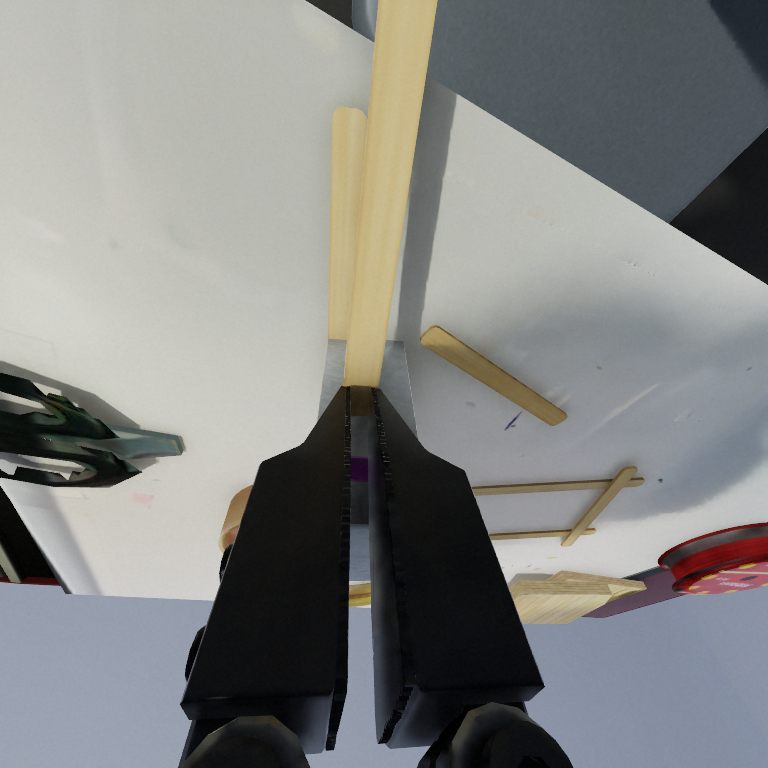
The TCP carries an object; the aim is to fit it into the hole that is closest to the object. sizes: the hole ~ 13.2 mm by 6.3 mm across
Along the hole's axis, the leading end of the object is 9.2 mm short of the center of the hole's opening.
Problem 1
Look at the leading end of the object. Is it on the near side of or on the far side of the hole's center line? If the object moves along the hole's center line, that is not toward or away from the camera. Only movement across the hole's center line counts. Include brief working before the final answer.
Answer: Leading end at x=357, y=414, hole at x=365, y=468
Gap along the axis ≈ 9.2 mm
Pushed straight in, it lands at x=354, y=436
Its miss has a component of 30.4 px to the far side
Scale that way ≈ 3.12 px/mm
Offset = 30.4 / 3.12 = 9.7 mm
So: far side
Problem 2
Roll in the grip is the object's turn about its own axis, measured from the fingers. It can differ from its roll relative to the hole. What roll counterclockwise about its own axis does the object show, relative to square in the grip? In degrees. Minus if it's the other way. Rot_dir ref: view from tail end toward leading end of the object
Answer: 7
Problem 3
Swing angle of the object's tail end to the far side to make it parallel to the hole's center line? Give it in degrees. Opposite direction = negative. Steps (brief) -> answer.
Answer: If it were straight, the object would be seen about 42° from end-on
It's seen about 56° from end-on
Its tail end leans 56 - 42 = 14° to the far side, so its leading end points to the near side
So: -14
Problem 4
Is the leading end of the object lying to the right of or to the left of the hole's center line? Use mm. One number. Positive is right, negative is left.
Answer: -4.0
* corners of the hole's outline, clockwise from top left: x=339, y=457, x=390, y=459, x=391, y=480, x=338, y=479
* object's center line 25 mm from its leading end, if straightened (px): x=367, y=333
